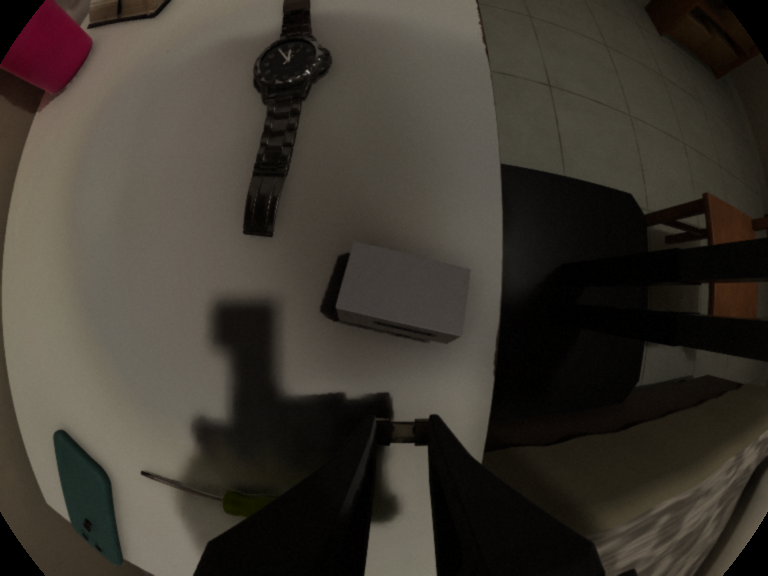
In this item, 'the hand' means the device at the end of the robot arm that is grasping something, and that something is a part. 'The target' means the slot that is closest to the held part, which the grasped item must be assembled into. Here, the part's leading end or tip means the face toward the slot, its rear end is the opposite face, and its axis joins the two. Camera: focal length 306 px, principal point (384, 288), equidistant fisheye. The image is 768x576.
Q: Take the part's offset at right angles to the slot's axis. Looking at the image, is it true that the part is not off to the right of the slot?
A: No

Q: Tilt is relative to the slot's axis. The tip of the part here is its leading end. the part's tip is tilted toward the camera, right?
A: no

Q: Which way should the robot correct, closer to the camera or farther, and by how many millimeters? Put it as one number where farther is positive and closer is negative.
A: -2.9 mm

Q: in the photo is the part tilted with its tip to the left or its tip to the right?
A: left

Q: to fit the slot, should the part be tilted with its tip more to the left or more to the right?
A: right

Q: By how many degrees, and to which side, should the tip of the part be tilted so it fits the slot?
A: 11° to the right
